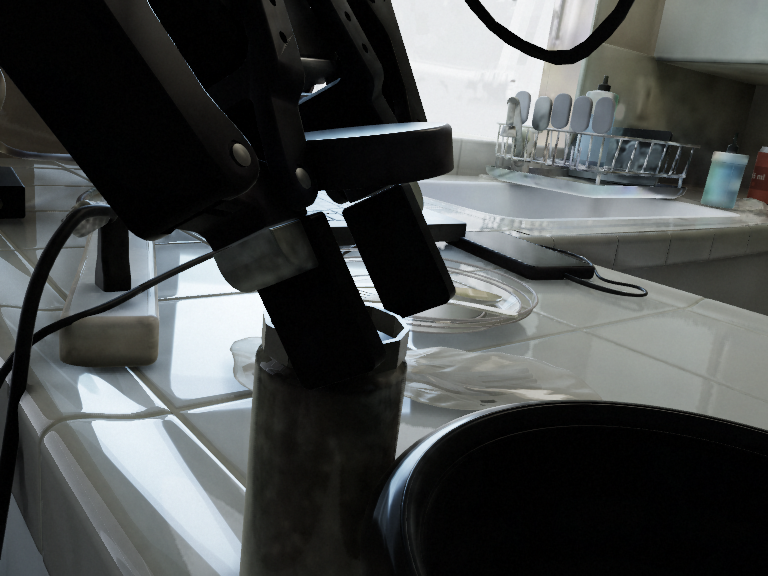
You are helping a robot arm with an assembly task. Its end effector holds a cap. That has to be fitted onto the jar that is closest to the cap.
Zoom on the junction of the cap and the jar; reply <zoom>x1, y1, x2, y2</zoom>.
<zoom>220, 50, 550, 380</zoom>
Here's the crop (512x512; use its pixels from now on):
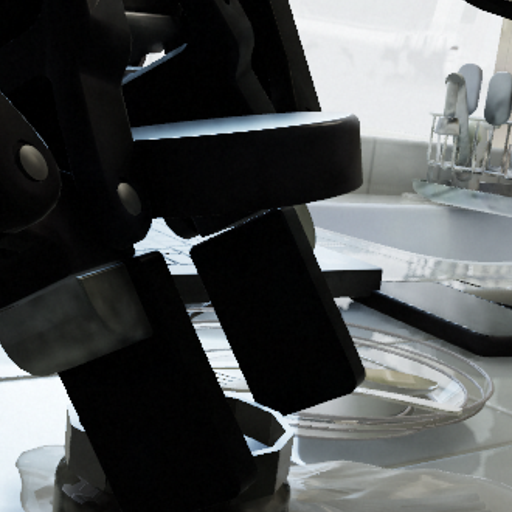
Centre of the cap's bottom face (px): (223, 195)
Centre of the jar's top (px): (181, 418)
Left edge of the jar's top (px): (67, 406)
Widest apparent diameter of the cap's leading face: 280 px
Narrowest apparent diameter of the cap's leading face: 34 px
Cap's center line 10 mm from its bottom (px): (217, 132)
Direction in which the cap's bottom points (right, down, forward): [0.09, 0.95, 0.28]
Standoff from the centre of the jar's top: 38.2 mm
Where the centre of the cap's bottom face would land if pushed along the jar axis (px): (199, 420)
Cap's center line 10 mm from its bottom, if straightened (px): (230, 132)
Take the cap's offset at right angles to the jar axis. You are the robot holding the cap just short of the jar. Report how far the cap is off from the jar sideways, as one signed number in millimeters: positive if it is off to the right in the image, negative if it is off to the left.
+3.0 mm
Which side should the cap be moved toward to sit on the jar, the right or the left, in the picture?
left
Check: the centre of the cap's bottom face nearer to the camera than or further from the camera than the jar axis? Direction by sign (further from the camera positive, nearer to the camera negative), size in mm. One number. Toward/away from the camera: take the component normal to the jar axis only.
0.2
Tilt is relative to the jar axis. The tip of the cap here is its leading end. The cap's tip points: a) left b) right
b
